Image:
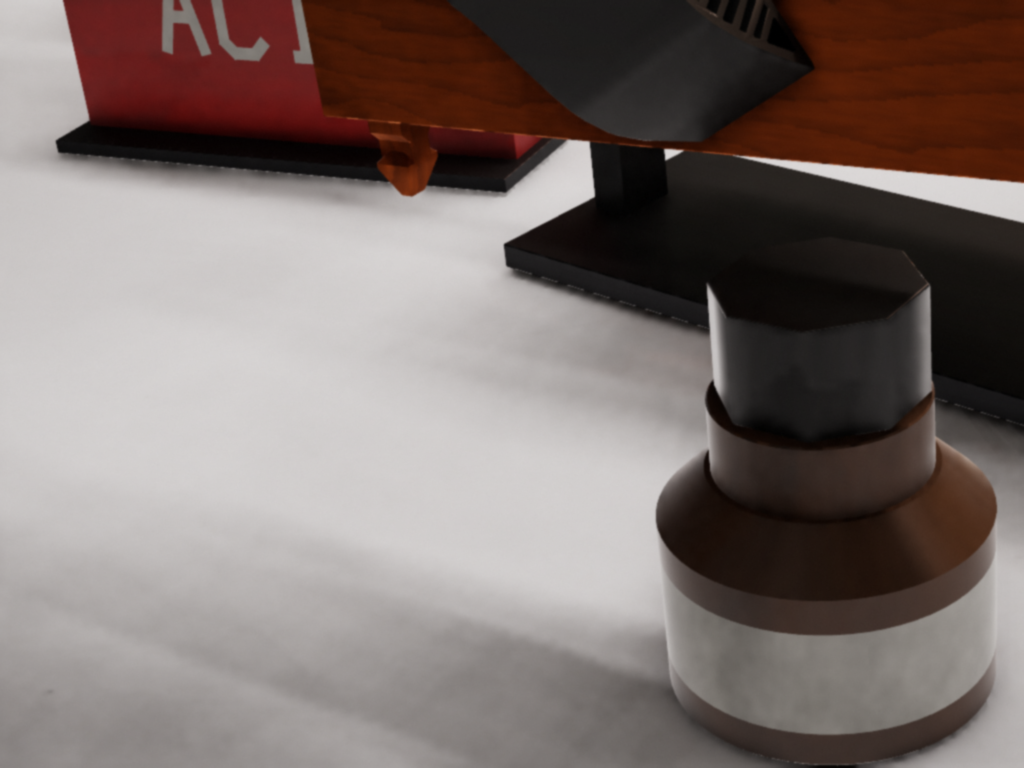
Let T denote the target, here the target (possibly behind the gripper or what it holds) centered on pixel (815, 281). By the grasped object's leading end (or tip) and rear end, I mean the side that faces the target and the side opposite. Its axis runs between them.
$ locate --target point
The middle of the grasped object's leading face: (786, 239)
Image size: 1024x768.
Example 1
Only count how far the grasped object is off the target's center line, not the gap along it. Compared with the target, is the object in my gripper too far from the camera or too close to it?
It's too far from the camera.
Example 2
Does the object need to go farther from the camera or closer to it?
Closer to the camera, by 2 mm.
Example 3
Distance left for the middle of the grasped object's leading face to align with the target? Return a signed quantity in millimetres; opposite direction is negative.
-4
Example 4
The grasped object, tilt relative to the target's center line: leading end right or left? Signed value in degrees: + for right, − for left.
2
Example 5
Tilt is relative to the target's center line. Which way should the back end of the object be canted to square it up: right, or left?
It should be canted right.
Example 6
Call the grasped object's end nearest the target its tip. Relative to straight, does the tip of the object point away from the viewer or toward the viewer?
toward
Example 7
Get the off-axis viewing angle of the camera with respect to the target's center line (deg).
64°
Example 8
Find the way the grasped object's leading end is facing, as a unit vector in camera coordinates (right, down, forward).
[0.15, 0.89, 0.42]
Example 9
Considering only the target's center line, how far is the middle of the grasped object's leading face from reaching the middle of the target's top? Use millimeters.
6 mm
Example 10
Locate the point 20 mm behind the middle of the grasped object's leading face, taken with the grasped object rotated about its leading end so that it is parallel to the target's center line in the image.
(779, 109)
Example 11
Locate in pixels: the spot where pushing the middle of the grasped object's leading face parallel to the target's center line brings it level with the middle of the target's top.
(788, 277)
